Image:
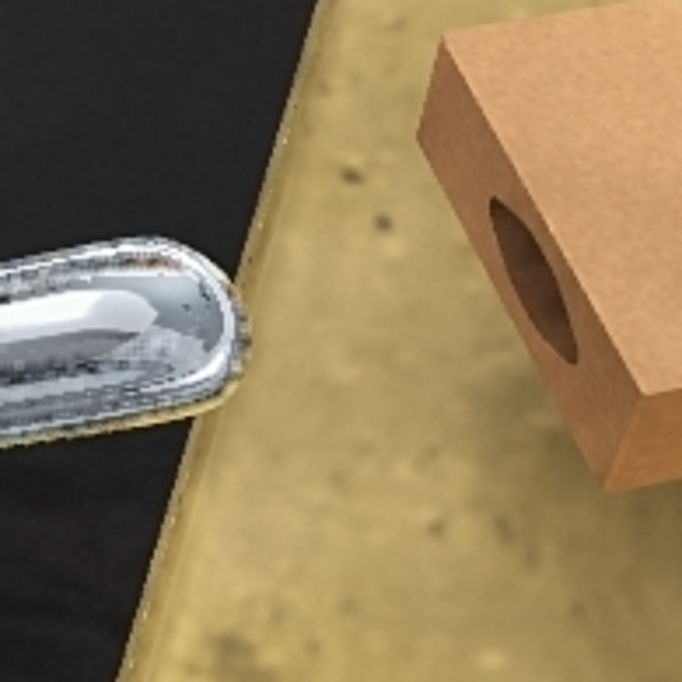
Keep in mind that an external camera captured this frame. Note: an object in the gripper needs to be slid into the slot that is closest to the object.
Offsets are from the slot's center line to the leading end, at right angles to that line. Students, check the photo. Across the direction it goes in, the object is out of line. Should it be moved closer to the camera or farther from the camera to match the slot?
Farther
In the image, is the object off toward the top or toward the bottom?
Top
